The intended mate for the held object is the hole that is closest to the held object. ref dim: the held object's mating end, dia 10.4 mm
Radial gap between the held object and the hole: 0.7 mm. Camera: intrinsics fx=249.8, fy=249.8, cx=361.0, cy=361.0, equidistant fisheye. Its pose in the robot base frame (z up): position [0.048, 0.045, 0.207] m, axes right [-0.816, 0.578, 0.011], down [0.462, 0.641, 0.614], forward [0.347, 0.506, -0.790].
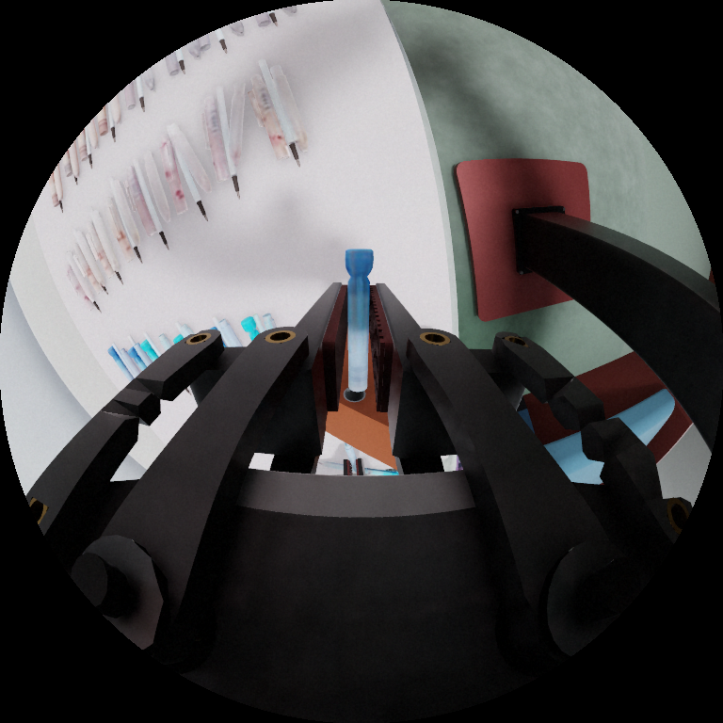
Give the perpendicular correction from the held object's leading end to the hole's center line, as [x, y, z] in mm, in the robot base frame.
[1.6, -1.2, -3.6]
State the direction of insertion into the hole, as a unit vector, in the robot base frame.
[0.59, 0.80, 0.00]
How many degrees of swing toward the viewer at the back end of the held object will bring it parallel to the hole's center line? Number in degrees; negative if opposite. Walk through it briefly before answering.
Leading end at [357, 386]
50 mm back along its center line: [358, 299]
If it were straight, that would be at [359, 306]
The difference has a component of 8.8 px away from the viewer
At about 0.87 px/mm, that's 8.8 / 0.87 = 10.1 mm
Its back end leans asin(10.1 / 50) = 12° that way, so its leading end points toward the viewer
Answer: +12
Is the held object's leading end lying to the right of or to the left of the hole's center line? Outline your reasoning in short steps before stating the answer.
Leading end at [357, 386], hole at [354, 394]
Gap along the axis ≈ 9.5 mm
Pushed straight in, it lands at [357, 398]
Its miss has a component of 3.3 px to the right
Scale that way ≈ 1.66 px/mm
Offset = 3.3 / 1.66 = 2.0 mm
Answer: right
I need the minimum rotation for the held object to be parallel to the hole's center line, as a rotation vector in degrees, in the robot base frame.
[-9, 7, 0]
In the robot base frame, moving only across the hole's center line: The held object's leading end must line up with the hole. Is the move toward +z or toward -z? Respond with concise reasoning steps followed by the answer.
Move to the right ≈ -2.0 mm, along [-0.80, 0.59, 0.00]
Move away from the viewer ≈ 3.6 mm, along [0.00, 0.00, -1.00]
z: -2.0 × 0.0 + 3.6 × -1.0 = -3.6 mm
Answer: -z
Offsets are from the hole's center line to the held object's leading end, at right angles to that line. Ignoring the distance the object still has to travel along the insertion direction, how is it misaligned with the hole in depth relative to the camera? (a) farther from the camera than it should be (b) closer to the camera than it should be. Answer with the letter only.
b
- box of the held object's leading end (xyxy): [348, 382, 367, 391]
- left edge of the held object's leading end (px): [348, 386]
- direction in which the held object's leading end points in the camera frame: [-0.01, 0.90, 0.44]
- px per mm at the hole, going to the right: 1.6
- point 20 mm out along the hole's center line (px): [354, 368]
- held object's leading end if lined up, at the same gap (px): [354, 382]
